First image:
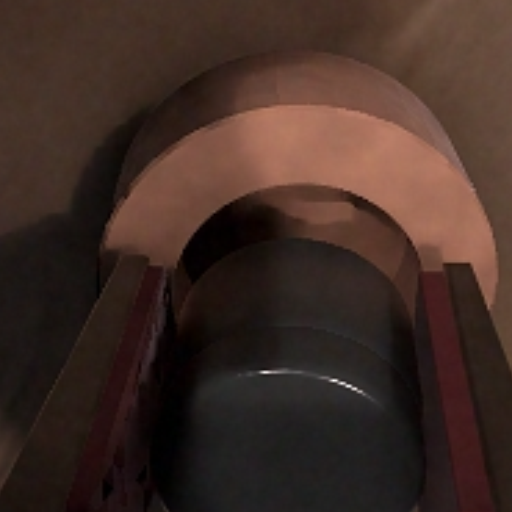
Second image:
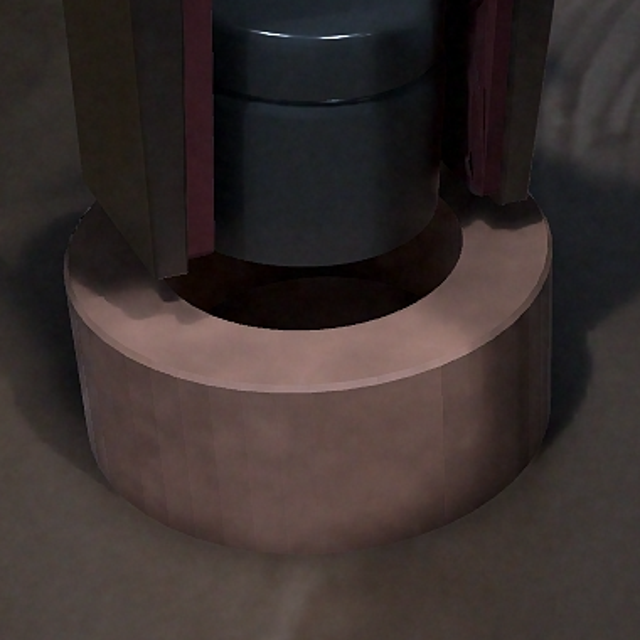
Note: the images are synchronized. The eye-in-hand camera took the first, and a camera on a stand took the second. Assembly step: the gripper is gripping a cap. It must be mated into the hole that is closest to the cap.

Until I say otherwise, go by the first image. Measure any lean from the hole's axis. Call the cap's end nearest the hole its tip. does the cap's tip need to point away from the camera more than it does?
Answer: no
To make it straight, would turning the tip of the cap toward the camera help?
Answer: Yes
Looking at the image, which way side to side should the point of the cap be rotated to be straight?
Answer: Left
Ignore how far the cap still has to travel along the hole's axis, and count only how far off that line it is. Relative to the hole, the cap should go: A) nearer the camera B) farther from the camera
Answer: A
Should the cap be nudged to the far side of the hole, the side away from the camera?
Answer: No
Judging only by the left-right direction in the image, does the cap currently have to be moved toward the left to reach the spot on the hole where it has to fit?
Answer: No
